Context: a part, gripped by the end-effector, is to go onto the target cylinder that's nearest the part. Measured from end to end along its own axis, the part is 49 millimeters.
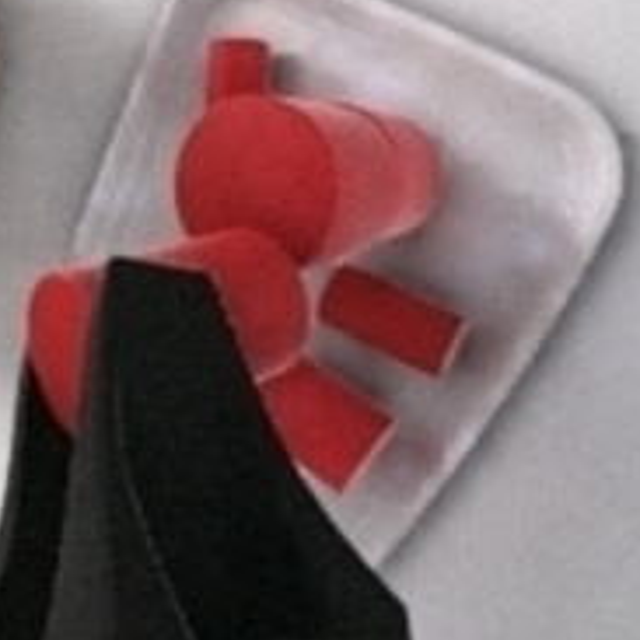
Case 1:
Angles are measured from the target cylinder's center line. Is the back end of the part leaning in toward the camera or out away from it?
away
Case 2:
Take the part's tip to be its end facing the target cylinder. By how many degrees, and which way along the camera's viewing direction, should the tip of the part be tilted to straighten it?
15° away from the camera
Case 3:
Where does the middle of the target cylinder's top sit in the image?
(249, 188)
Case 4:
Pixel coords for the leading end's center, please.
(252, 301)
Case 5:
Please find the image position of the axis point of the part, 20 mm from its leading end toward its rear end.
(187, 324)
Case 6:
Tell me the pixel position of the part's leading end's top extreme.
(234, 228)
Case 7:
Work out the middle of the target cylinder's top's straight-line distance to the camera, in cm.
16.3 cm
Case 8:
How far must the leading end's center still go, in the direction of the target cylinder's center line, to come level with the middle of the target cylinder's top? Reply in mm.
5.4 mm
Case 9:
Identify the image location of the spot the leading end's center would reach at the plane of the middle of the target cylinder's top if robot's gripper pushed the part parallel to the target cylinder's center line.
(263, 297)
